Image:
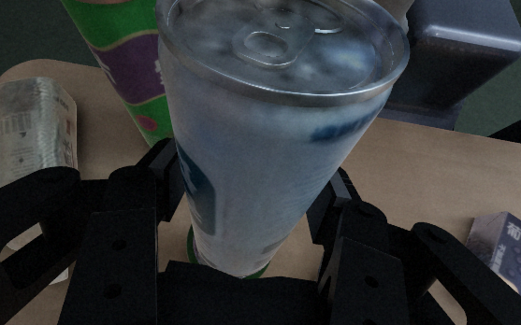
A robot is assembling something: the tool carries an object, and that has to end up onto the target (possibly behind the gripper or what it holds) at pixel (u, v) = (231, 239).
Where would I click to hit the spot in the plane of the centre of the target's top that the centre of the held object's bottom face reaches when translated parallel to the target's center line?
(236, 236)
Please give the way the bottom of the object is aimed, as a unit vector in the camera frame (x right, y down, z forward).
[-0.12, 0.55, 0.82]
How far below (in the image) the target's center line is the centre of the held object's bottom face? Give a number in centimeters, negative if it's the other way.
-0.2
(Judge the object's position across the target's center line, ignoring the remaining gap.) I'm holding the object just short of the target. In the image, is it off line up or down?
up
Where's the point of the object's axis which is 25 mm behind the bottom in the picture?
(240, 218)
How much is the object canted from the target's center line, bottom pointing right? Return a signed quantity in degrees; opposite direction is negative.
-1
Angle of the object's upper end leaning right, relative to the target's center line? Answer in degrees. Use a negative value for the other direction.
1
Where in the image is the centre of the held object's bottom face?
(237, 233)
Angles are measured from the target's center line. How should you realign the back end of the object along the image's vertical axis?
Tilt it down
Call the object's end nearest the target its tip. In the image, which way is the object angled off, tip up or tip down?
Tip down
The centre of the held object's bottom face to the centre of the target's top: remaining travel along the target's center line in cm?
Can't tell exactly from nearly end-on: roughly 1.1 to 3 cm. A side view would settle it.
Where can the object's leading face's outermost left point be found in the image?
(195, 232)
